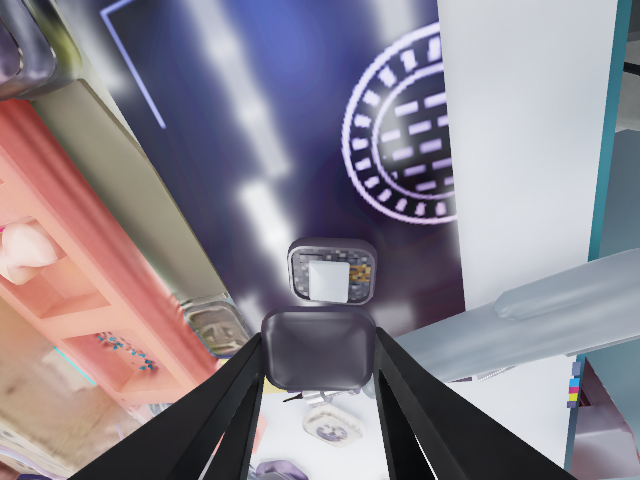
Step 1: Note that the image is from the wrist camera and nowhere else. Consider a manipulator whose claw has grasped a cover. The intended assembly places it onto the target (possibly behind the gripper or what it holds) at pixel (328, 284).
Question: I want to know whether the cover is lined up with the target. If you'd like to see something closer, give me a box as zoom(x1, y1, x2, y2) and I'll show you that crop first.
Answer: zoom(190, 220, 420, 450)
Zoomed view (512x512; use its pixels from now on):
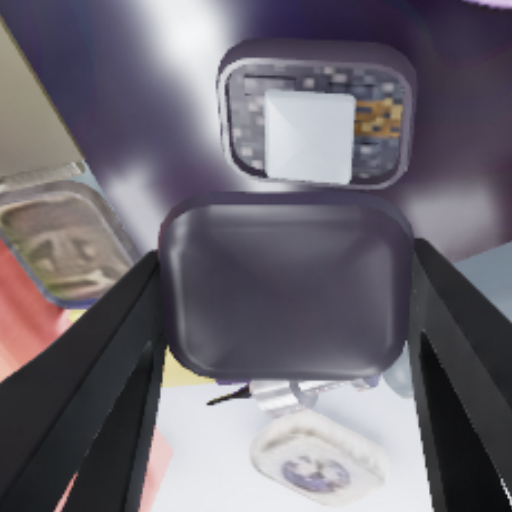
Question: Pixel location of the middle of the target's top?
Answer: [308, 142]
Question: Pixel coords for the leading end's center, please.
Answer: [286, 283]
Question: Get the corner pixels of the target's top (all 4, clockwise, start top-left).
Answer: [262, 95], [355, 102], [350, 187], [265, 179]
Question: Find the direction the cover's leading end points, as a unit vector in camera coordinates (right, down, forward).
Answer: [0.01, -0.27, 0.96]
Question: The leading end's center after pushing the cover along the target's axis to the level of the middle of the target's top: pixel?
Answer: [308, 141]
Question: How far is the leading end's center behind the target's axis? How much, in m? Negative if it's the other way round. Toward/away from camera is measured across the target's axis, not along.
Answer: -0.0004
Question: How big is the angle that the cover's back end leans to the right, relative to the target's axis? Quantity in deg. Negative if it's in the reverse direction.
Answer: 5
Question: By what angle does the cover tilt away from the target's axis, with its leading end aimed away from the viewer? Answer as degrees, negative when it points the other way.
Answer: 15
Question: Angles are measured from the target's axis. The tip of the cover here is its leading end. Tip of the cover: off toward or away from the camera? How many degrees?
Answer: Away, 15°
